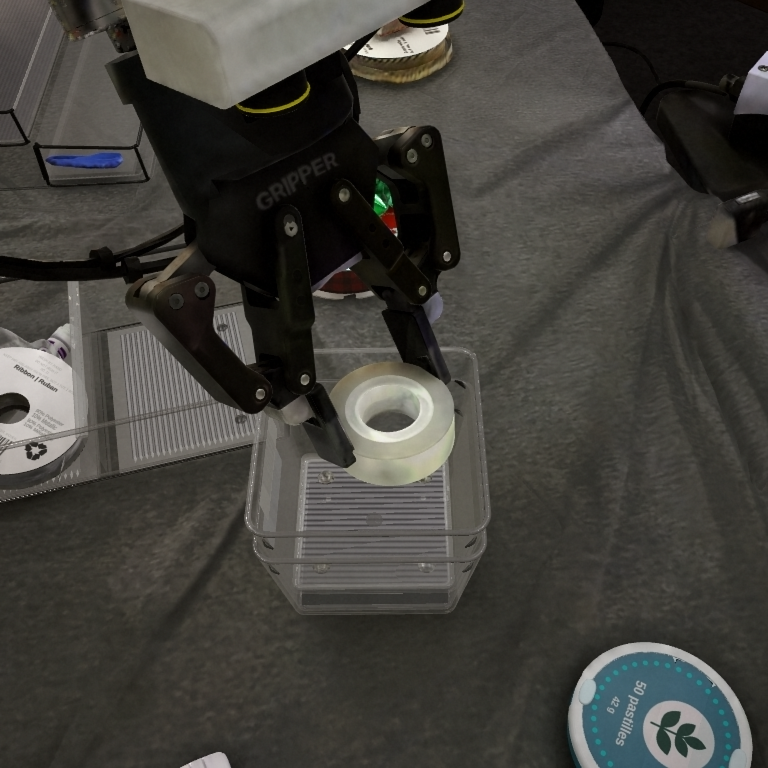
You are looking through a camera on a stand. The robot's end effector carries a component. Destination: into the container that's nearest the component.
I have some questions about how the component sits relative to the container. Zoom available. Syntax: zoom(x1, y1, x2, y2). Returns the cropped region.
zoom(190, 300, 630, 740)
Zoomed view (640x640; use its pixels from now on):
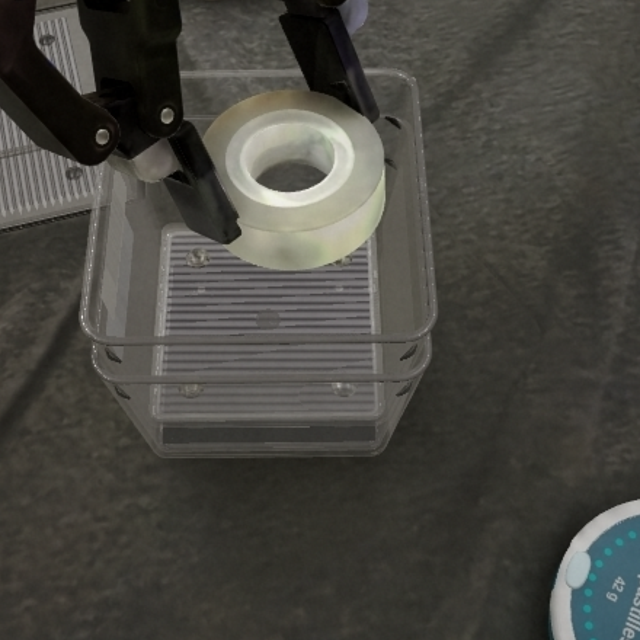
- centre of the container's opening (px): (259, 193)
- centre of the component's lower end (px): (293, 196)
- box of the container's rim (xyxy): [84, 71, 432, 336]
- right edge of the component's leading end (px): (384, 190)
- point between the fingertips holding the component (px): (289, 180)
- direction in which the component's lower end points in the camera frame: [0.06, 0.67, 0.74]
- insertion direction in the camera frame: [0.03, 0.63, 0.77]
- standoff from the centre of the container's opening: 2.1 mm
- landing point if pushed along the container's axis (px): (294, 200)
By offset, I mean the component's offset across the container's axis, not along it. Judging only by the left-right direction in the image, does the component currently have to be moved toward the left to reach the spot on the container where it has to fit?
Yes
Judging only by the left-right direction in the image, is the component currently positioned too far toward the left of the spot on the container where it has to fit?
No
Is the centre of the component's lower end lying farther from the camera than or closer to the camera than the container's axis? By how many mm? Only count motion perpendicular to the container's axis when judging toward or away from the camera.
3.2 mm closer
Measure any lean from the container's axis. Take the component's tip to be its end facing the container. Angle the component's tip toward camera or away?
away
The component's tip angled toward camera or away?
toward
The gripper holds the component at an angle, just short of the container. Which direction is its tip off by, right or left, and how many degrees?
Right, 2.0 degrees
